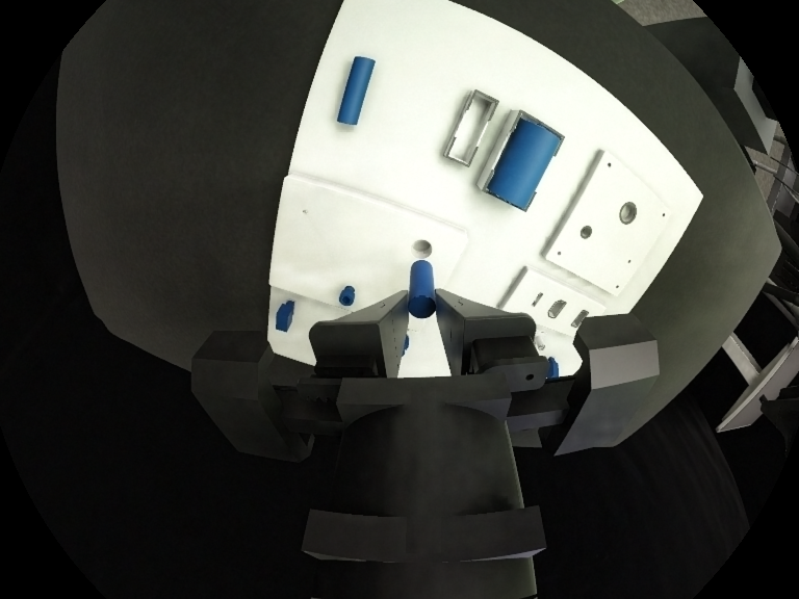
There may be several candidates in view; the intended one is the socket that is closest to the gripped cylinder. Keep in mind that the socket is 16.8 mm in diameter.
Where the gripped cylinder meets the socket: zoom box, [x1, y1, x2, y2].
[340, 220, 480, 360]
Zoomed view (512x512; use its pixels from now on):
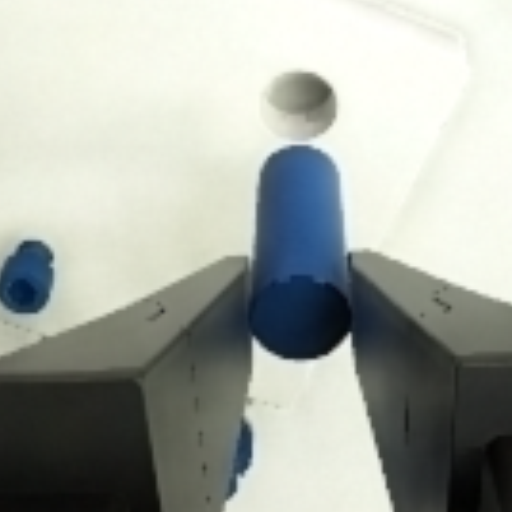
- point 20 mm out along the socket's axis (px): (300, 150)

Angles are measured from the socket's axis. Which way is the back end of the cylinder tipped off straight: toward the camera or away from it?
The back end is tipped toward the camera.

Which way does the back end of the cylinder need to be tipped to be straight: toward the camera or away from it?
The back end needs to be tipped away from the camera.
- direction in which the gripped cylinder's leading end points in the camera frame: [0.06, -0.53, 0.85]
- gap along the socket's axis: 25.4 mm

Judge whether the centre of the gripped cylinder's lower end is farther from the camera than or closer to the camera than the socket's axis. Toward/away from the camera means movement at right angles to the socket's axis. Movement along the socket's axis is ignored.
farther

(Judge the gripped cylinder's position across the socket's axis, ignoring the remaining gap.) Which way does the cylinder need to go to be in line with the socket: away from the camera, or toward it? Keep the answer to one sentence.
It needs to go toward the camera.
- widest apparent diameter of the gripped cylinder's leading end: 82 px
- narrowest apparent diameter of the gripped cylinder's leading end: 74 px
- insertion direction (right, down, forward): [0.05, -0.58, 0.81]
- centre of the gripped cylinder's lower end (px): (299, 181)
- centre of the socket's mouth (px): (298, 107)
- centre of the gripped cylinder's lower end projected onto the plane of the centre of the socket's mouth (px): (296, 122)
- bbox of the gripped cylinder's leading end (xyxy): [258, 143, 340, 217]
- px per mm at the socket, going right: 4.7

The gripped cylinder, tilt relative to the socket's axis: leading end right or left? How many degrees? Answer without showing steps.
right, 1°
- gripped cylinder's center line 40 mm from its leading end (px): (300, 289)
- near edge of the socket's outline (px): (296, 71)
